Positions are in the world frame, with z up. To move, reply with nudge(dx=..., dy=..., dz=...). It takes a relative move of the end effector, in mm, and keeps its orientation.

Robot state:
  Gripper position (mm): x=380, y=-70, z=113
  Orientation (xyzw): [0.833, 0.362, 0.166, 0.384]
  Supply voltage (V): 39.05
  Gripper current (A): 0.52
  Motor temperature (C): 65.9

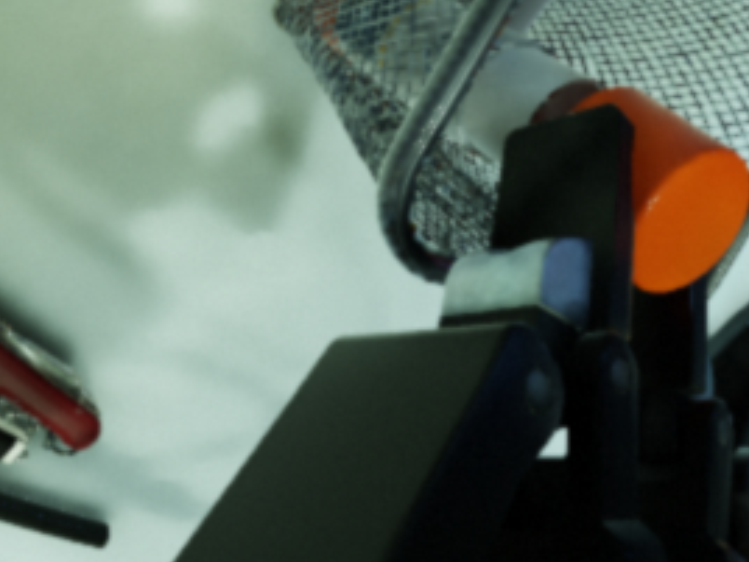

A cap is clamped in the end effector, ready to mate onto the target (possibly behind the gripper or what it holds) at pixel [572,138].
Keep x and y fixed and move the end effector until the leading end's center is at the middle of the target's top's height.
nudge(dx=0, dy=0, dz=-7)

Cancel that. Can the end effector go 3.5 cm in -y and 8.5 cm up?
nudge(dx=0, dy=-35, dz=85)
